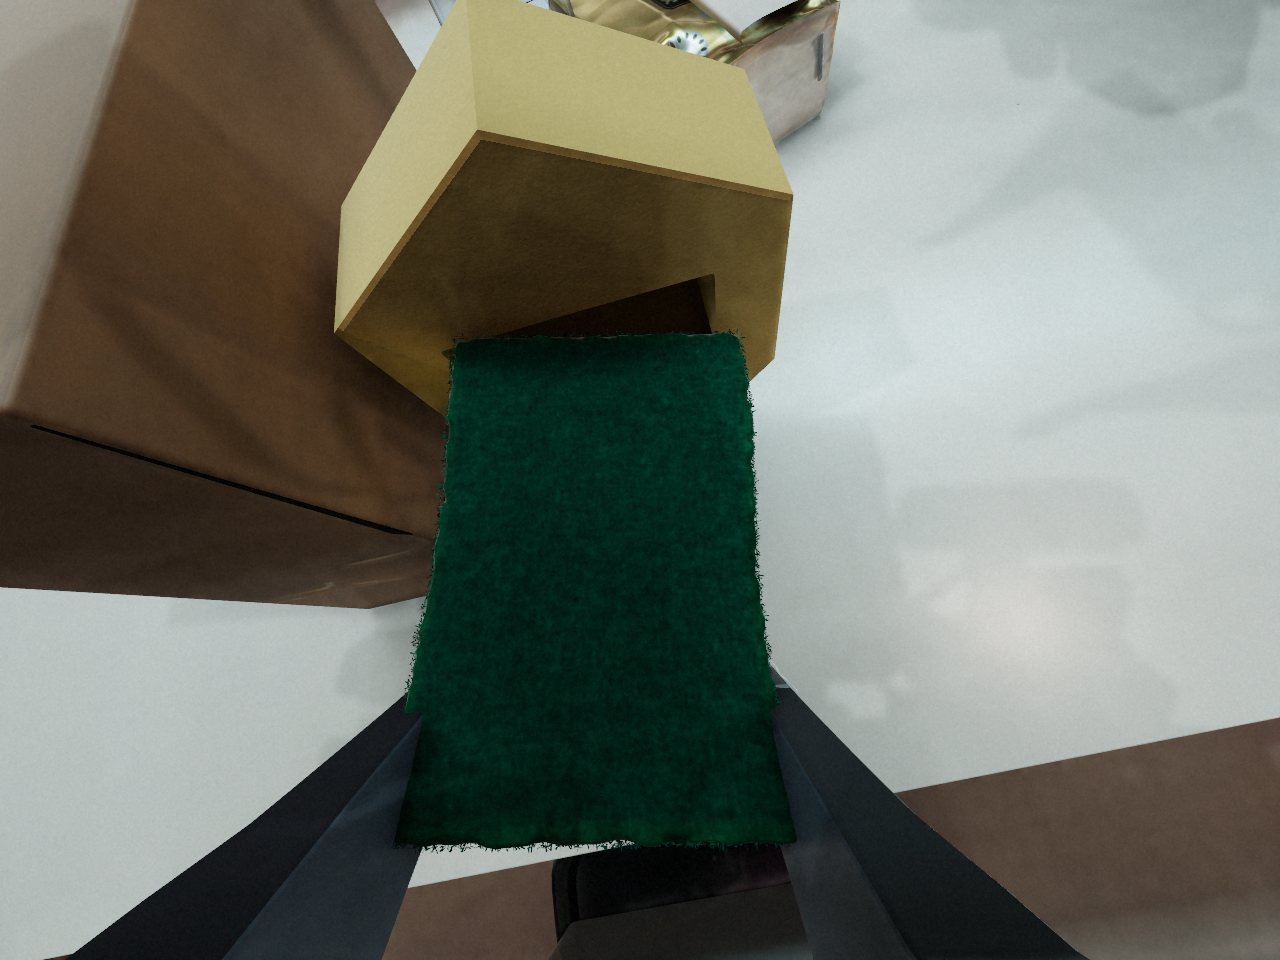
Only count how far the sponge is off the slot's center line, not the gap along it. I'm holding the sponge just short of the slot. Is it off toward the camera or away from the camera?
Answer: It's off toward the camera.
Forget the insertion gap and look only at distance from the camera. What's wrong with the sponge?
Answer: Too close to the camera.
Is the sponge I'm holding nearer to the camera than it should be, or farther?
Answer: It's nearer than it should be.
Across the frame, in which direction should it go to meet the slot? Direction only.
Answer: left
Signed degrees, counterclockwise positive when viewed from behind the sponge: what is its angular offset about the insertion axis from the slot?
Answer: -11
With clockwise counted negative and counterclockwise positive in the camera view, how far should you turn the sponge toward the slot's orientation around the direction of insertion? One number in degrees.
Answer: +11°
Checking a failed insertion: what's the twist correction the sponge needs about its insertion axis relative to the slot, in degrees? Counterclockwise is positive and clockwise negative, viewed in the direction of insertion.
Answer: 11°
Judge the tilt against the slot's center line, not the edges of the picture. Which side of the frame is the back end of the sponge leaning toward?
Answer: Left
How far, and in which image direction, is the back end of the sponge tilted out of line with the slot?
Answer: 9° to the left
